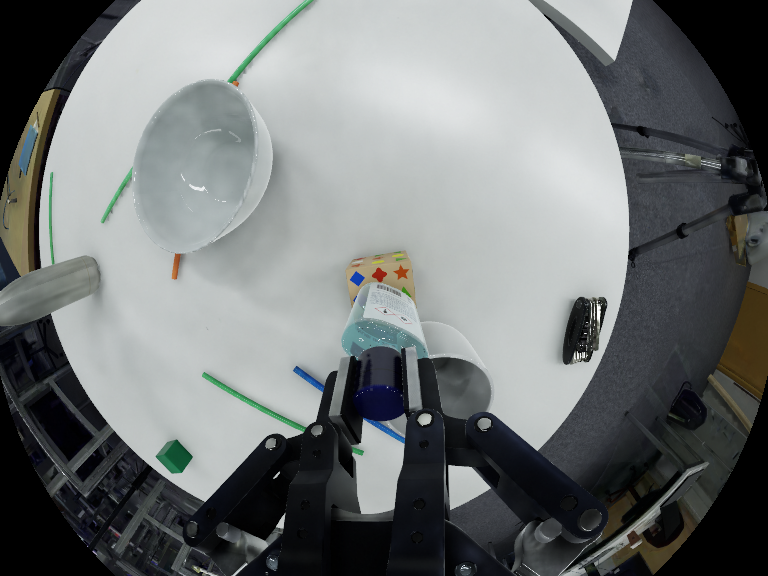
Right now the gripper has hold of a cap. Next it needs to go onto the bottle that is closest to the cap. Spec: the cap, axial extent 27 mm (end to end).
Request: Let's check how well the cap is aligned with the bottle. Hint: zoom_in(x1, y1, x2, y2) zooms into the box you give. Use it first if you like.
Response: zoom_in(320, 340, 420, 440)
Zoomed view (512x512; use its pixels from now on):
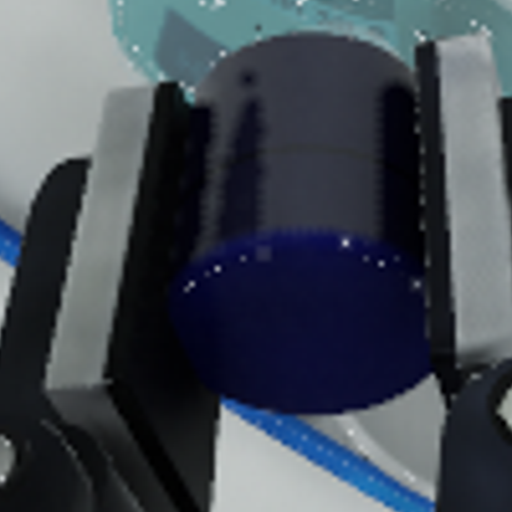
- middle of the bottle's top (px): [335, 89]
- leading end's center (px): [312, 125]
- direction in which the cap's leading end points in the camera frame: [0.01, -0.44, 0.90]
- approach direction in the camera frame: [0.02, -0.26, 0.97]
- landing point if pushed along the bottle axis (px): [314, 92]
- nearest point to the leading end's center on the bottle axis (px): [334, 122]
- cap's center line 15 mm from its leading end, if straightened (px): [308, 212]
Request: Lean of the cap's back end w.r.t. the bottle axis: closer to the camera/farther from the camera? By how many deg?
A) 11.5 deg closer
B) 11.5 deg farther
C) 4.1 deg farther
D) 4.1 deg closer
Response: B
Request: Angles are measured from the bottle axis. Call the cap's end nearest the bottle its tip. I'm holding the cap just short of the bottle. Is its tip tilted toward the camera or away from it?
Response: Toward the camera.
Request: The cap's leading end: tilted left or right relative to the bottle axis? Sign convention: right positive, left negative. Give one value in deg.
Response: -0.9
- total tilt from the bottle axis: 11.5 deg
